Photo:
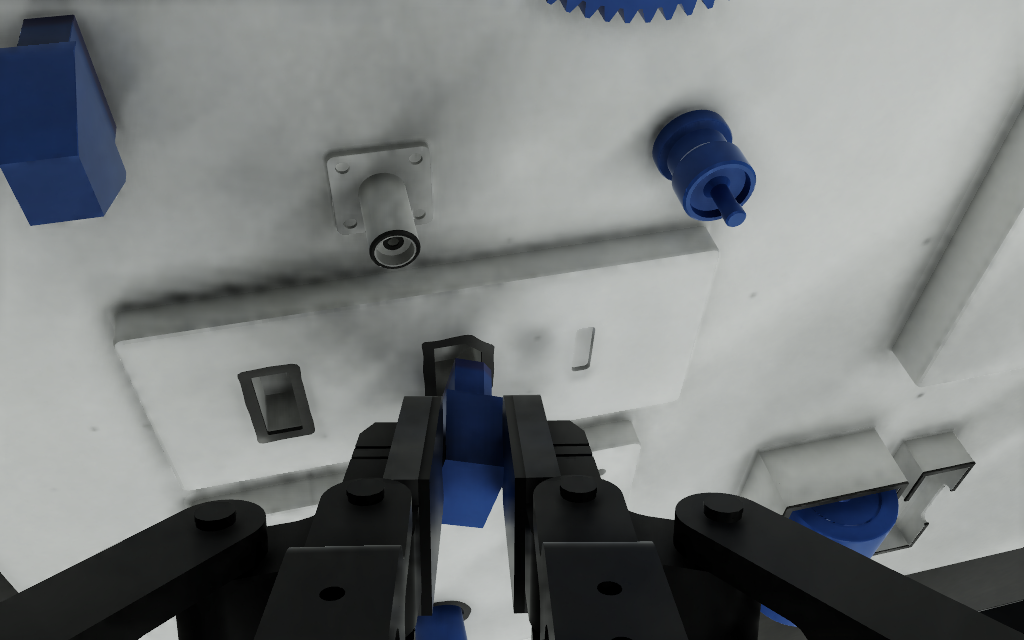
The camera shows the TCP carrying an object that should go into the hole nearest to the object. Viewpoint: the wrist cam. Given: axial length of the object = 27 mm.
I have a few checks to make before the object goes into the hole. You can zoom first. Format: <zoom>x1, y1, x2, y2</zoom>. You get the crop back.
<zoom>400, 260, 640, 500</zoom>
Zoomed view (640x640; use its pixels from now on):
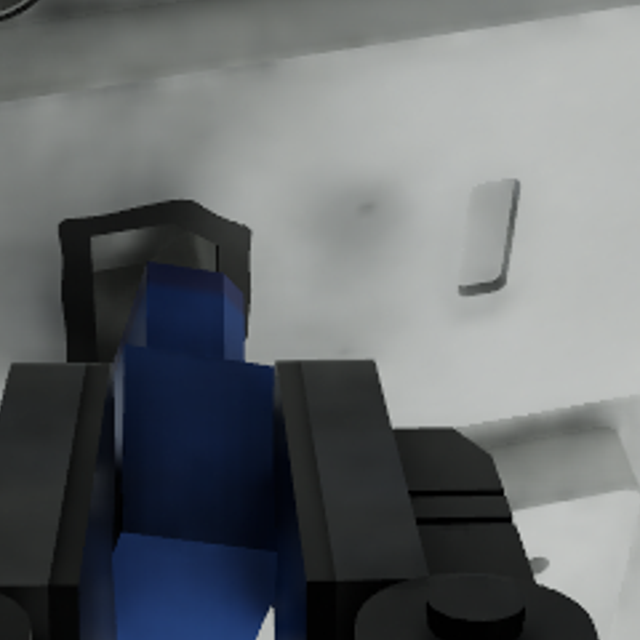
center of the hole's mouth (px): (156, 302)
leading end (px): (173, 338)
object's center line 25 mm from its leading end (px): (173, 609)
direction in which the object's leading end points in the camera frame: [-0.04, -0.71, 0.70]
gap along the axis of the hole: 3.4 mm
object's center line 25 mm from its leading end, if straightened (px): (244, 609)
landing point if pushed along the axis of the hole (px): (165, 304)

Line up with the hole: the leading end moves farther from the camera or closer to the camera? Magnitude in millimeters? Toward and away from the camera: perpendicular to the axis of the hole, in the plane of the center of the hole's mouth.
closer, 0.6 mm

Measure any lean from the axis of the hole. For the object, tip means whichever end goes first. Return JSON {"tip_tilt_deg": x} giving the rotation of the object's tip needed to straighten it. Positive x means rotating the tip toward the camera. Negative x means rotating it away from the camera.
{"tip_tilt_deg": 4}

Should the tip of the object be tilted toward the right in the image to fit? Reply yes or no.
no

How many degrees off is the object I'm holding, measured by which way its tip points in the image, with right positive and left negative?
11°
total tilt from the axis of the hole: 12 degrees
